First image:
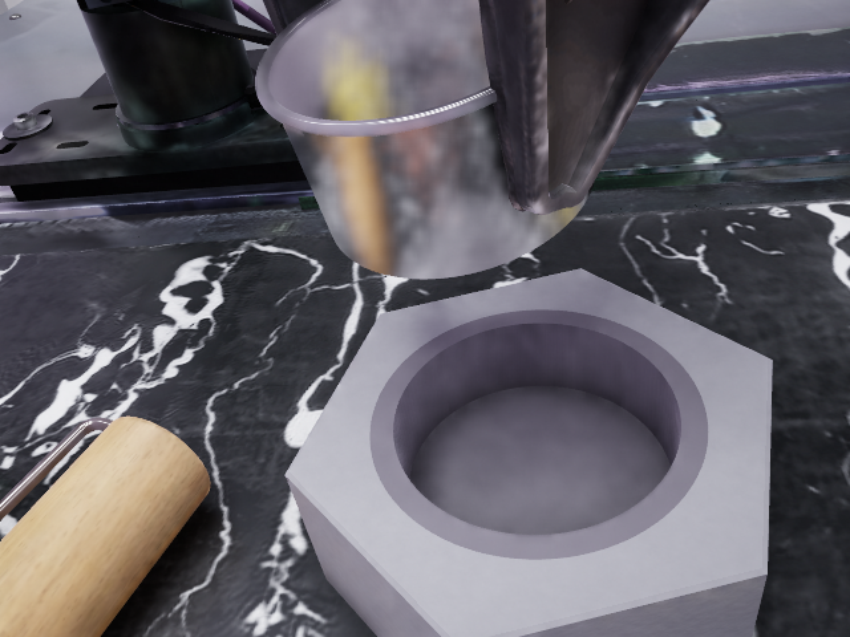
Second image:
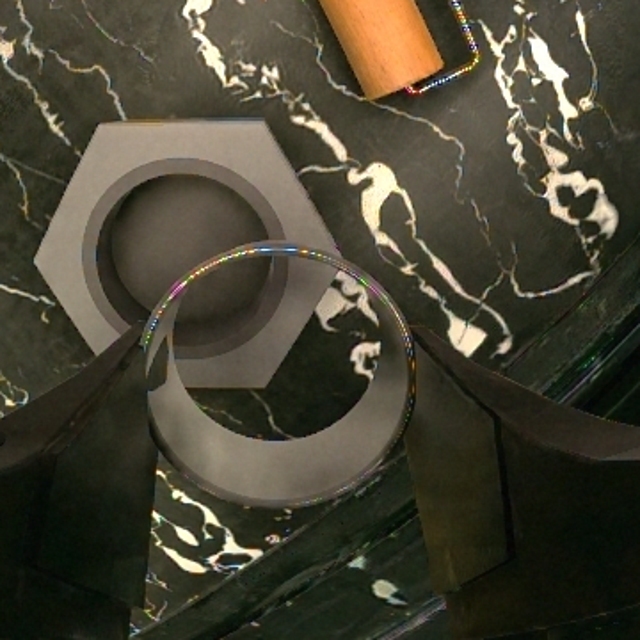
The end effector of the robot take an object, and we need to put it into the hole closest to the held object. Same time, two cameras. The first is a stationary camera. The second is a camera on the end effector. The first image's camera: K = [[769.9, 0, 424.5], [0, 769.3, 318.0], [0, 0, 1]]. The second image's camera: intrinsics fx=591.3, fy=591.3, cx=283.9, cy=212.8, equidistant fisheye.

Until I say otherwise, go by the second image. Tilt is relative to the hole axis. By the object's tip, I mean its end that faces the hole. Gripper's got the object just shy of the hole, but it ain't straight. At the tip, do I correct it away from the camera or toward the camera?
Toward
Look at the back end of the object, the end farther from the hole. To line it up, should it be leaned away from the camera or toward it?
Away
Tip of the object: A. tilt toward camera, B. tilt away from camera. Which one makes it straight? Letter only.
A
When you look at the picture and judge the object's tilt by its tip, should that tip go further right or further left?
The tip should go further left.
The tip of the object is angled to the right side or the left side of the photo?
It is angled to the right side.
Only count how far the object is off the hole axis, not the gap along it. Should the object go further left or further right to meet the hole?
left
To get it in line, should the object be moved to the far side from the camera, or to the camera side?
To the camera side, 5.4 mm.
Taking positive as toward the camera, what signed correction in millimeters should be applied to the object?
+5.4 mm
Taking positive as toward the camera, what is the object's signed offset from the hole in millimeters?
-5.4 mm
